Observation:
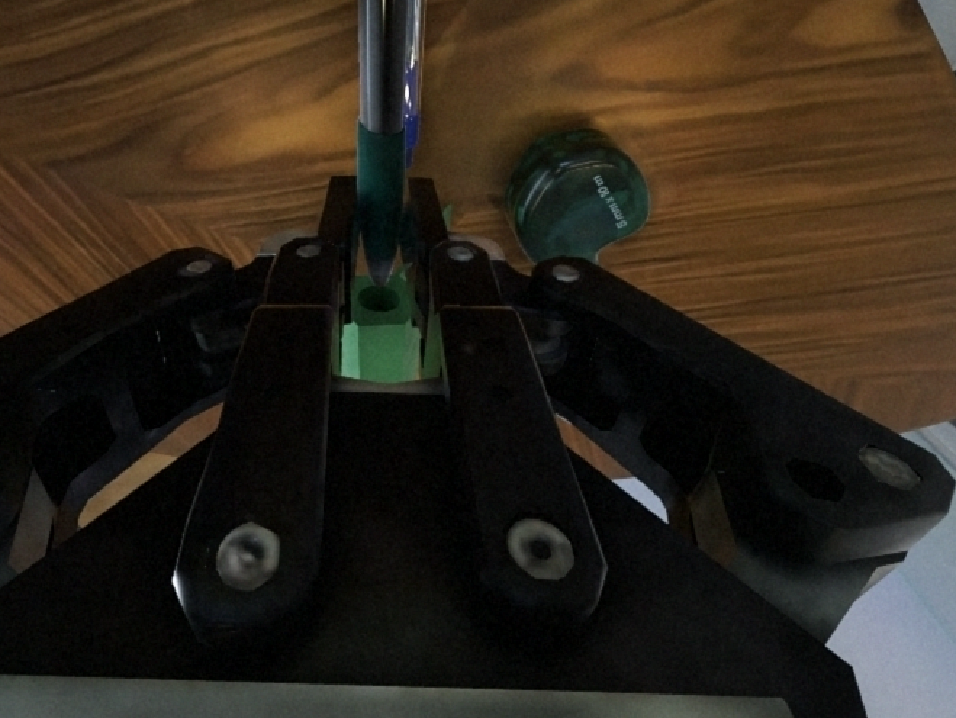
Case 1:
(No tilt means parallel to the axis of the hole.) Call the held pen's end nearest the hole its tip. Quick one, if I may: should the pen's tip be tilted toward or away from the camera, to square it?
Toward
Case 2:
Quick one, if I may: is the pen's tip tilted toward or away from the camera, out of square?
Away
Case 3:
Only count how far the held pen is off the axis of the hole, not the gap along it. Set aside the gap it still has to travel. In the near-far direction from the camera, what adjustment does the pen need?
Move it farther from the camera.
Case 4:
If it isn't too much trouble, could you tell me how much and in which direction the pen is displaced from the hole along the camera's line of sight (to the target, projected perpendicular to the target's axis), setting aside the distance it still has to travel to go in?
4.6 mm toward the camera
